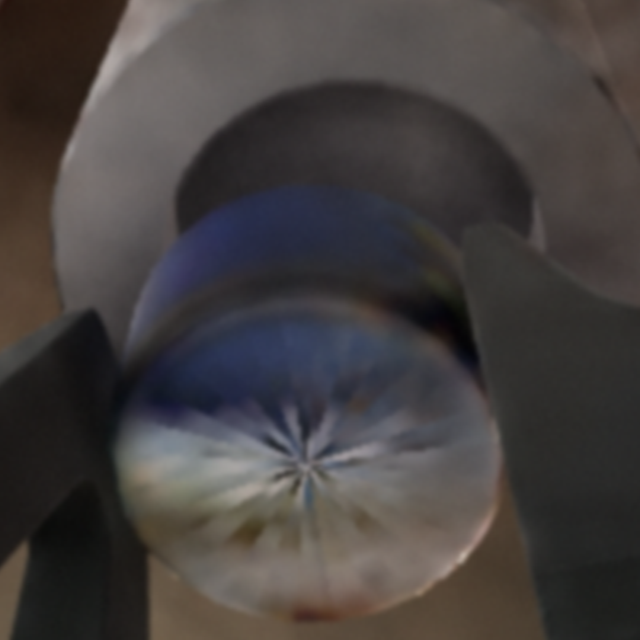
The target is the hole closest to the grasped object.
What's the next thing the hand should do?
Move the grasped object 2.9 mm right and 7.7 mm to the near side. Then guide it straight in.
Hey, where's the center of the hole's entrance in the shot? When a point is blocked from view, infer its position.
(353, 258)
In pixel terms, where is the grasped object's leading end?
(314, 353)
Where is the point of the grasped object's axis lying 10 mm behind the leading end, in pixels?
(310, 418)
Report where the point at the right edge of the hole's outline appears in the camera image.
(546, 265)
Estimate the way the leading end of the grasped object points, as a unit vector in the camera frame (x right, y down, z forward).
[0.02, -0.35, 0.94]
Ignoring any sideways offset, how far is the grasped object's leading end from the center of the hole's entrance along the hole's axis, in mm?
2.0 mm
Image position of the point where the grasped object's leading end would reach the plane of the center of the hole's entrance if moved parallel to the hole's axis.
(315, 340)
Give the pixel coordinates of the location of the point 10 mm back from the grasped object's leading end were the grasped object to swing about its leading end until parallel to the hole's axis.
(310, 418)
